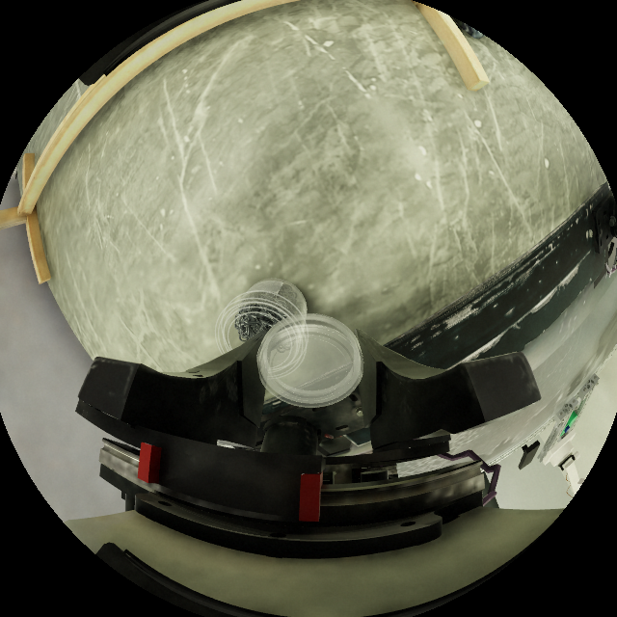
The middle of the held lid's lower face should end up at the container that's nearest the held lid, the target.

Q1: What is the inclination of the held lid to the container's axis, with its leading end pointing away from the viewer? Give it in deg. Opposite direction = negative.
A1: 0

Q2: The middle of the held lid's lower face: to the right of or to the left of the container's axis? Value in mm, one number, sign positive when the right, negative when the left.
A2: 32.2
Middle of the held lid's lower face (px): [310, 358]
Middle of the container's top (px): [258, 343]
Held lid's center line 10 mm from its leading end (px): [309, 369]
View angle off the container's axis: 36°
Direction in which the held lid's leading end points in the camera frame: [0.05, -0.39, 0.92]
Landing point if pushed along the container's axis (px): [310, 352]
